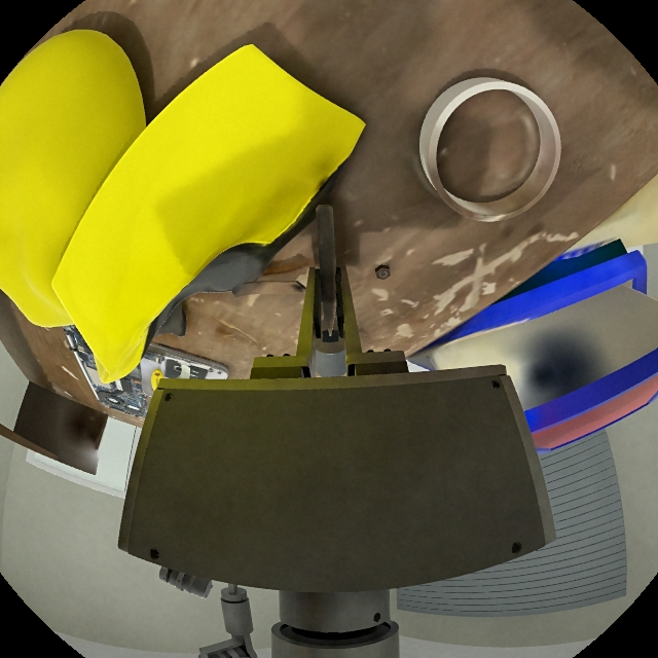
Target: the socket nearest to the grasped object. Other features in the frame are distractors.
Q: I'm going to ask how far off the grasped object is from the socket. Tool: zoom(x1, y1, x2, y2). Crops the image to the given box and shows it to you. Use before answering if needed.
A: zoom(270, 280, 380, 390)
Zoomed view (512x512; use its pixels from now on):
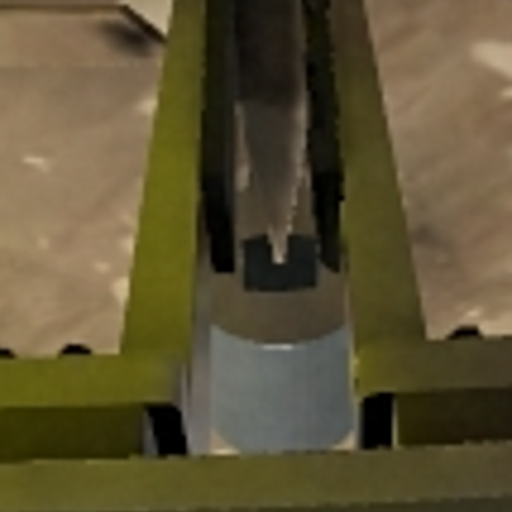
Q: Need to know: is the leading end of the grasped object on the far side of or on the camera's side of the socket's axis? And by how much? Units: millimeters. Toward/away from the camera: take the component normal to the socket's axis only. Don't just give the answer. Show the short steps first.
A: Leading end at [283, 246], socket at [280, 261]
Gap along the axis ≈ 5.1 mm
Pushed straight in, it lands at [284, 263]
Its miss has a component of 1.8 px towards the camera
Scale that way ≈ 4.59 px/mm
Offset = 1.8 / 4.59 = 0.4 mm
Final answer: 0.4 mm to the camera's side
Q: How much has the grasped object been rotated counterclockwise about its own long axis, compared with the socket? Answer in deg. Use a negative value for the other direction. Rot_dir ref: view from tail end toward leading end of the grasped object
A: -12
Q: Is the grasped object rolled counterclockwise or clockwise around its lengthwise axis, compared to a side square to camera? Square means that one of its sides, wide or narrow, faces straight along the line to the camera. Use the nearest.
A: clockwise
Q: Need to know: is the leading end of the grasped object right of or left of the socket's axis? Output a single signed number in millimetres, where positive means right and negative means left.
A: 0.6
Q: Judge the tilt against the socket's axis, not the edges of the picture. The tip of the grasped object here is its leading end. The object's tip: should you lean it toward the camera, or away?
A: away
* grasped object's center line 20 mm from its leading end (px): [278, 161]
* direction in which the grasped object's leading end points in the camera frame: [0.04, 0.71, 0.70]
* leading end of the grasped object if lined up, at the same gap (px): [280, 244]
